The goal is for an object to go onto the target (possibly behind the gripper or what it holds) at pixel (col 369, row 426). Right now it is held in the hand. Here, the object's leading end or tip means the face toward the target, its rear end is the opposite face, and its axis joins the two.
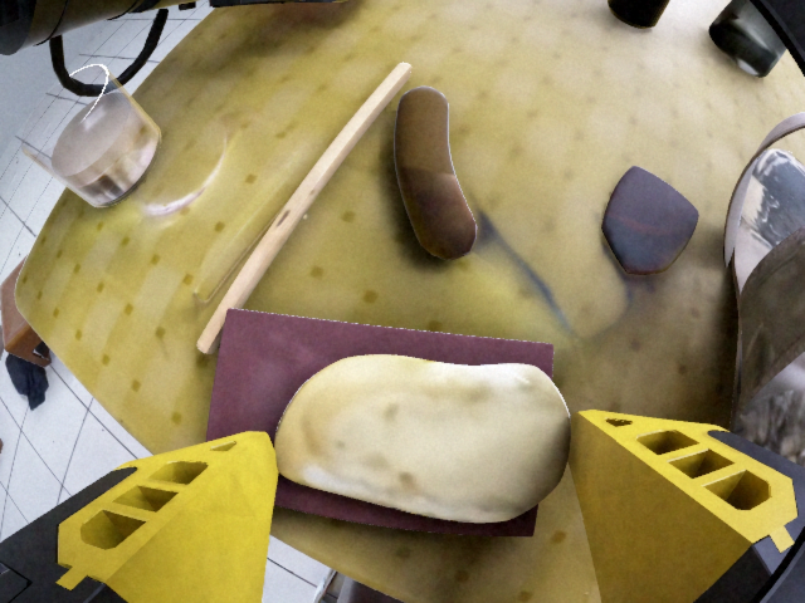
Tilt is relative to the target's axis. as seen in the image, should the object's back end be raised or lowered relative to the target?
it should be raised.

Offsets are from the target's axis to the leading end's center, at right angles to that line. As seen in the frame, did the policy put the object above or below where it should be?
Below

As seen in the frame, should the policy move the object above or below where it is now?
Above
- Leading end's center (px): [422, 440]
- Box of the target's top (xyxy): [198, 305, 556, 539]
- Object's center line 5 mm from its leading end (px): [422, 444]
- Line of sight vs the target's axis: 8 deg
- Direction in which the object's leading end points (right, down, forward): [0.03, 0.13, 0.99]

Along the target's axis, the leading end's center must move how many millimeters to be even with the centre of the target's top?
Can't tell exactly from nearly end-on: roughly 0 to 8 mm. A look from the side would settle it.
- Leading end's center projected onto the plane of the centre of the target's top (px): [422, 438]
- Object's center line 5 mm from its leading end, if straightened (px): [422, 442]
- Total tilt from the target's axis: 8 deg
